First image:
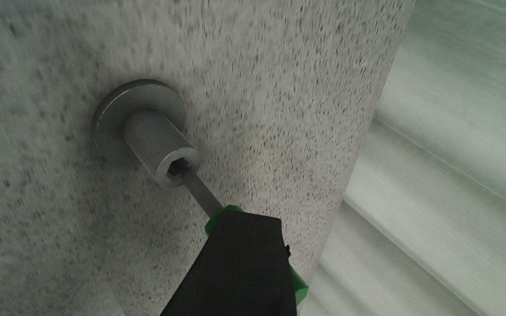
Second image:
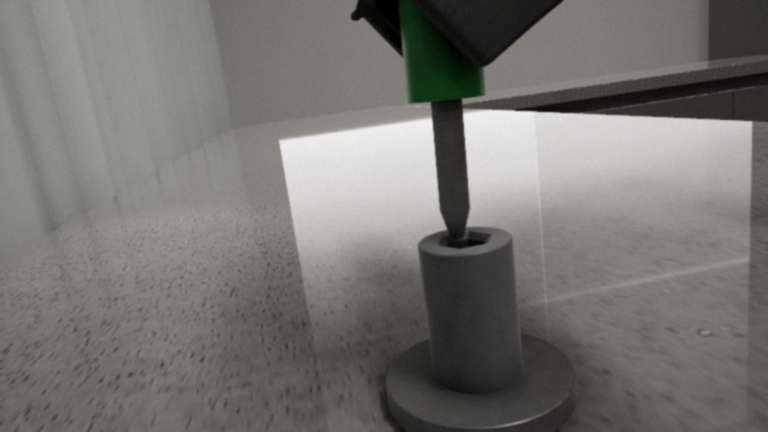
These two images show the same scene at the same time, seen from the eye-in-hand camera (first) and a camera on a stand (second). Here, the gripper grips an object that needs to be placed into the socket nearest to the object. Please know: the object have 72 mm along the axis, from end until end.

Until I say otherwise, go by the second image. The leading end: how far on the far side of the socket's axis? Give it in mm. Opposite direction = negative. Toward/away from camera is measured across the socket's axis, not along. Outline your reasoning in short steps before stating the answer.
The second image: leading end at [457, 237], socket at [464, 239]
The first image: leading end at [183, 170], socket at [179, 168]
Let g be the gap along the axis, d the offset away from the second image's camera, and s the offset to the right in the second image
s ≈ -1.6 mm
In the second image it looks 0.6 mm out along the axis: 0.96 g + 0.29 d = 0.6
In the first image it looks 0.7 mm across the axis (right is positive): -0.66 d - 0.75 s = 0.7
Solving: g = 0.4 mm, d = 0.8 mm
=> 0.8
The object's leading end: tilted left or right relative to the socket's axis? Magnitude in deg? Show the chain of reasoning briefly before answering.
Leading end at [457, 237]
30 mm back along its center line: [446, 108]
If it were straight, that would be at [443, 109]
The difference has a component of 3.2 px right
At about 4.51 px/mm, that's 3.2 / 4.51 = 0.7 mm
Its rear end leans asin(0.7 / 30) = 1° that way, so its leading end points left
=> Left, 1°
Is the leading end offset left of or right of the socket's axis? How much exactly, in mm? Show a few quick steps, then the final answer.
Leading end at [457, 237], socket at [464, 239]
Gap along the axis ≈ 0.4 mm
Pushed straight in, it lands at [457, 239]
Its miss has a component of 6.9 px left
Scale that way ≈ 4.29 px/mm
Offset = 6.9 / 4.29 = 1.6 mm
=> Left, 1.6 mm
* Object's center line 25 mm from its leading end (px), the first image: [213, 208]
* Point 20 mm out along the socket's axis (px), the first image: [204, 197]
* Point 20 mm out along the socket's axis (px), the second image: [455, 155]
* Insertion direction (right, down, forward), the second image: [0.13, 0.96, 0.23]
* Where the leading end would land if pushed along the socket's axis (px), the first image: [182, 169]
